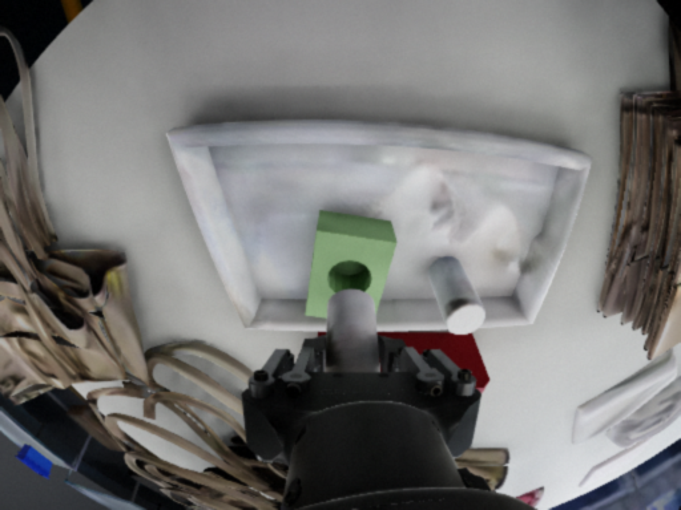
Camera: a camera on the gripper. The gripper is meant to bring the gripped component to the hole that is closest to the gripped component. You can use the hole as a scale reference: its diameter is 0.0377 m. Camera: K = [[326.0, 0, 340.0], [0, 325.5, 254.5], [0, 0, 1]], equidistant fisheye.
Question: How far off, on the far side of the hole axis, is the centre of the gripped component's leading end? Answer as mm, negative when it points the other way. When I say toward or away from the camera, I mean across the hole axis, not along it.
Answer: -2.5

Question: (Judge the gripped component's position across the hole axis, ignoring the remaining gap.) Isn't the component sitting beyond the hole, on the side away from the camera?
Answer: No

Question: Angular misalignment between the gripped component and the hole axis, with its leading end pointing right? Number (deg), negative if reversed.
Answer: 0

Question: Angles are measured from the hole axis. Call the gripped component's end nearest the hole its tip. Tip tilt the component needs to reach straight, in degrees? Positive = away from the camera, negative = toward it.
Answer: +9°

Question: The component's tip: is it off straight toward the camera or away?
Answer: Toward, by 9°.

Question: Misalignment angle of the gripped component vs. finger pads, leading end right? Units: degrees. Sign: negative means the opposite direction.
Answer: 0
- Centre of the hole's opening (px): [349, 279]
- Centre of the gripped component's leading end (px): [350, 303]
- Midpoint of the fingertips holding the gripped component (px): [351, 337]
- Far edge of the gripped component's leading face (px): [351, 316]
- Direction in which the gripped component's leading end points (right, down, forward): [0.00, -0.65, 0.76]
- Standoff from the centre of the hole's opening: 34.8 mm
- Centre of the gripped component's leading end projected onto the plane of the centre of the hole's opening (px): [350, 276]
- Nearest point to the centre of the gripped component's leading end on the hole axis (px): [349, 305]
